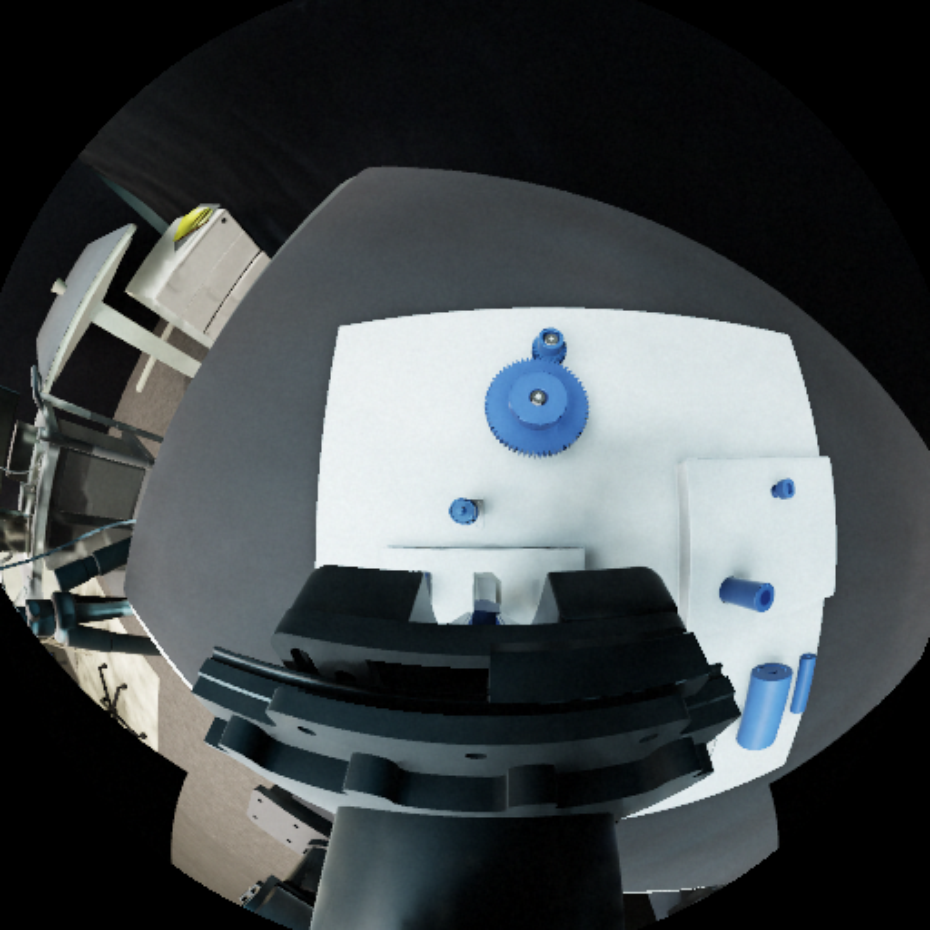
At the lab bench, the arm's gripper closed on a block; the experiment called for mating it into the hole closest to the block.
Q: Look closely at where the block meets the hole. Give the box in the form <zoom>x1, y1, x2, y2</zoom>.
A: <zoom>410, 530, 600, 720</zoom>
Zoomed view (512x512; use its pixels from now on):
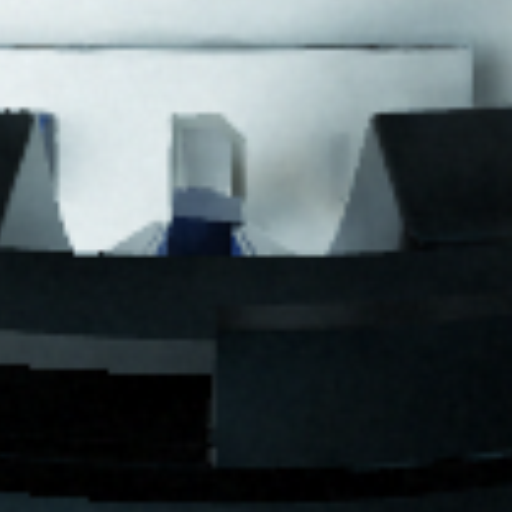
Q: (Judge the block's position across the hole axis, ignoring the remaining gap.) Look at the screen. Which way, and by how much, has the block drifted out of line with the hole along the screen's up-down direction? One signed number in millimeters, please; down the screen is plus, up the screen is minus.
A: +9.5 mm
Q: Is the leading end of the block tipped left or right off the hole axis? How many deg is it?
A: 4 degrees left
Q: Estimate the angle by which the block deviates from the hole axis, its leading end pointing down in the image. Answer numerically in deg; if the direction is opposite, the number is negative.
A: -4
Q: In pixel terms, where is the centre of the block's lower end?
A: [200, 228]
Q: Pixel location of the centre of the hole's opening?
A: [206, 170]
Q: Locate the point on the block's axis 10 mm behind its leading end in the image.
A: [200, 245]
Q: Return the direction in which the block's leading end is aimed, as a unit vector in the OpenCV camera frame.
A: [0.06, 0.12, 0.99]
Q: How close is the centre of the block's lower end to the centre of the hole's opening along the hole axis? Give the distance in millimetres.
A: Can't tell exactly from nearly end-on: roughly 0 to 19 mm. A side view would help.
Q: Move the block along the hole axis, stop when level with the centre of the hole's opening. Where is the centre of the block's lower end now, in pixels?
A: [204, 214]
